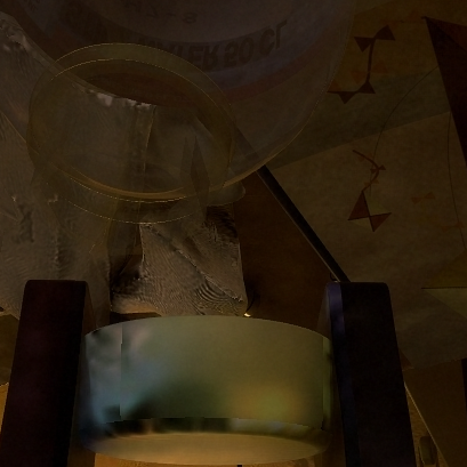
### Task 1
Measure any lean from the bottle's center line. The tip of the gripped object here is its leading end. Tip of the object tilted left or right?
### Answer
Left

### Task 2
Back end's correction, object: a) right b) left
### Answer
b

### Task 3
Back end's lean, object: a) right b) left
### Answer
a

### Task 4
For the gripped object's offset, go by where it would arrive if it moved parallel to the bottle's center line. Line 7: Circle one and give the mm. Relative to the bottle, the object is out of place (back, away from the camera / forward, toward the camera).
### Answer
Forward, toward the camera, 6 mm

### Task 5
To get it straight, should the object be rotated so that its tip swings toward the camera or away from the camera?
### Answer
Away from the camera

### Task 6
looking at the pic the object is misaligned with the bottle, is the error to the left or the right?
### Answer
to the right
